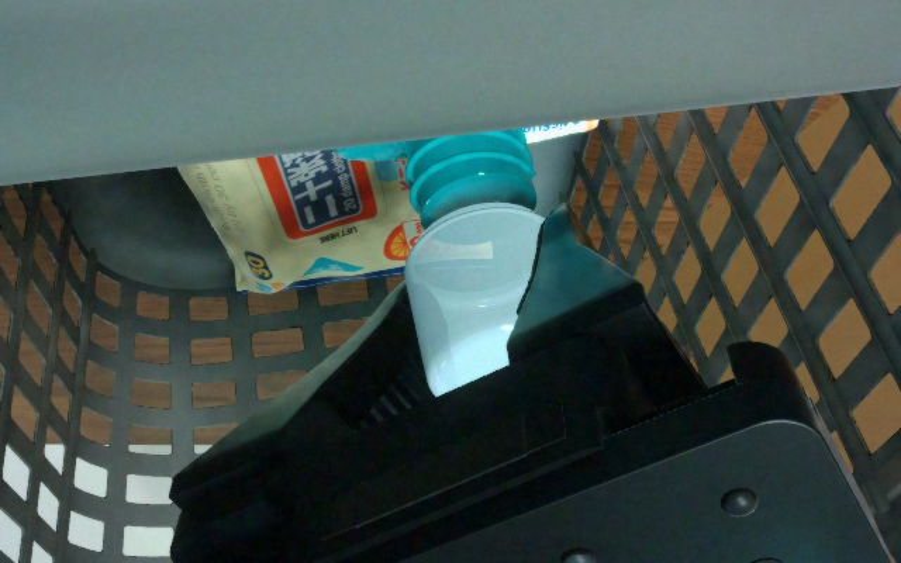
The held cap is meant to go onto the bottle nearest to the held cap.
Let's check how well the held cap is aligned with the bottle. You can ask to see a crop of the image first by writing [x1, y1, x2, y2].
[310, 90, 610, 390]
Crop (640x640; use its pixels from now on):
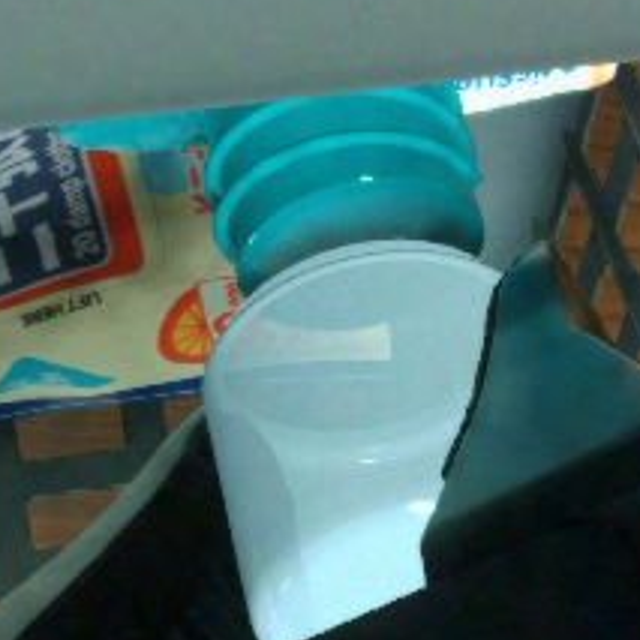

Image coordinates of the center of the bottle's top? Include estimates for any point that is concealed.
(362, 265)

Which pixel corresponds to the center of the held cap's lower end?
(365, 340)

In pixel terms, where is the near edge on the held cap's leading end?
(342, 246)

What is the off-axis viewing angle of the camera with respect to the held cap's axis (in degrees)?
52°

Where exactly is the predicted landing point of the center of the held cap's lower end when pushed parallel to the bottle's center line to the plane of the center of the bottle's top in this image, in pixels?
(348, 269)

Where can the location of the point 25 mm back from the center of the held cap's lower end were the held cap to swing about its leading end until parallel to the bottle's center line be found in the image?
(418, 557)

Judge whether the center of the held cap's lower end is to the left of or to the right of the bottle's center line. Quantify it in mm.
Left, 1.6 mm

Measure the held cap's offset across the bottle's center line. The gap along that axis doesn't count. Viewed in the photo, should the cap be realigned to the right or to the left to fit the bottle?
Right

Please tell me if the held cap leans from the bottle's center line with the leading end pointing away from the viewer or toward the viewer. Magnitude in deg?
Away, 6°
